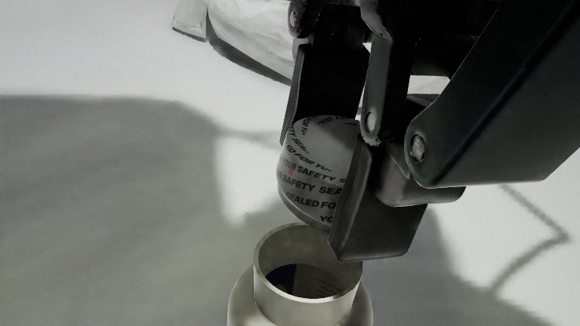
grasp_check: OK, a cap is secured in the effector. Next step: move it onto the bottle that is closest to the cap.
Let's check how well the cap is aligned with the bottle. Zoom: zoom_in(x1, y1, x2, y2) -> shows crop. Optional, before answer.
zoom_in(240, 86, 480, 326)
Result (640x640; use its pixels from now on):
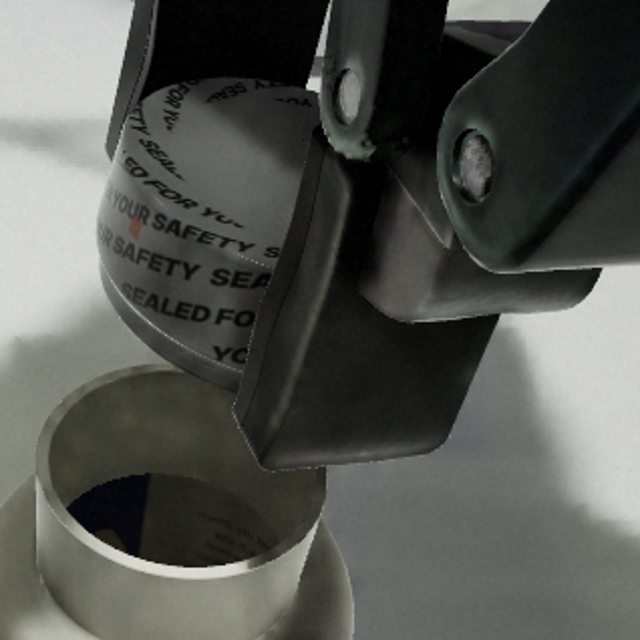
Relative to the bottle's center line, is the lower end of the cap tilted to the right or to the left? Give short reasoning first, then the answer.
Lower end at (256, 296)
10 mm back along its center line: (281, 226)
If it were straight, that would be at (269, 226)
The difference has a component of 12.3 px to the right
At about 9.13 px/mm, that's 12.3 / 9.13 = 1.3 mm
Its top leans asin(1.3 / 10) = 7° that way, so its lower end points to the left
=> left
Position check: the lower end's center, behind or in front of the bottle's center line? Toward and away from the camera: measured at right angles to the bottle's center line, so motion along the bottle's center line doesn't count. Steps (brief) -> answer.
Lower end at (256, 296), bottle at (182, 460)
Gap along the axis ≈ 14.0 mm
Pushed straight on, it lands at (240, 387)
Its miss has a component of 83.0 px away from the viewer
Scale that way ≈ 6.01 px/mm
Offset = 83.0 / 6.01 = 13.8 mm
=> behind
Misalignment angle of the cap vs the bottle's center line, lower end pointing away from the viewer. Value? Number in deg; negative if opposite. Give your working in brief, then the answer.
Lower end at (256, 296)
10 mm back along its center line: (281, 226)
If it were straight, that would be at (269, 226)
The difference has a component of 3.3 px away from the viewer
At about 5.35 px/mm, that's 3.3 / 5.35 = 0.6 mm
Its top leans asin(0.6 / 10) = 3° that way, so its lower end points toward the viewer
=> -3
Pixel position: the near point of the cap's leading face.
(243, 399)
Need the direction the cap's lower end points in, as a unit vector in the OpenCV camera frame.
[-0.23, 0.81, 0.54]
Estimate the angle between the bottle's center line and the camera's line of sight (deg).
45°
